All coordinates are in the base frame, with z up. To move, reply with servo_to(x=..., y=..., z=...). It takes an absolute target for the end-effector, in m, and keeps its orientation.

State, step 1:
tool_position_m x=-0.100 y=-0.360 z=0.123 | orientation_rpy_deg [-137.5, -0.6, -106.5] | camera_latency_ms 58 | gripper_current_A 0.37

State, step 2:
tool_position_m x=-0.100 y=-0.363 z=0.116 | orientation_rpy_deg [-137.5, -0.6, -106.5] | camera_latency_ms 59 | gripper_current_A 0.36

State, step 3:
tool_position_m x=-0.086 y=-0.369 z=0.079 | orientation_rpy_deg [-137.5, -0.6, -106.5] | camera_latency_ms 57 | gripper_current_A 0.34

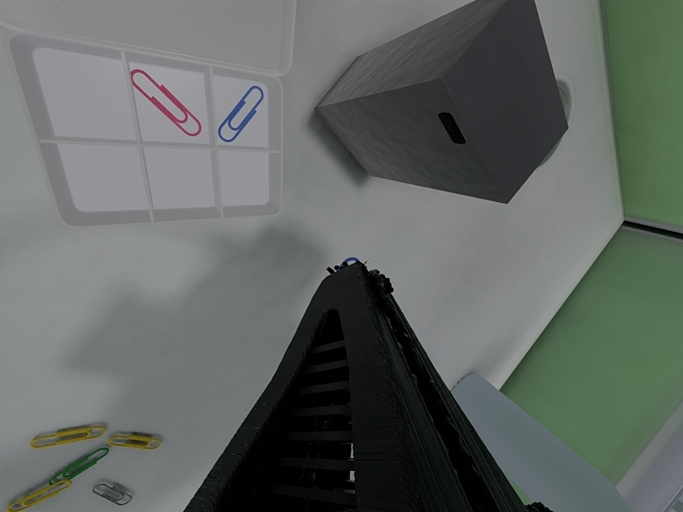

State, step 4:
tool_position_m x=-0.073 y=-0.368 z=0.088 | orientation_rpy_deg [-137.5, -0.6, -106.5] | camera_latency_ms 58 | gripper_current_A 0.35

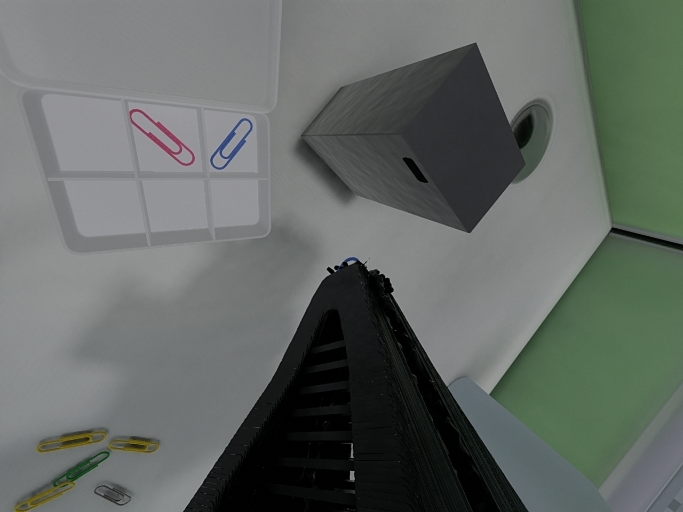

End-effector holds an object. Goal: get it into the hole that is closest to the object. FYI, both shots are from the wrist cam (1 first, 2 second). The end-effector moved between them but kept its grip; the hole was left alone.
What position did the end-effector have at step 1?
x=-0.100 y=-0.360 z=0.123
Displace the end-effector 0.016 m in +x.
servo_to(x=-0.057, y=-0.368, z=0.088)
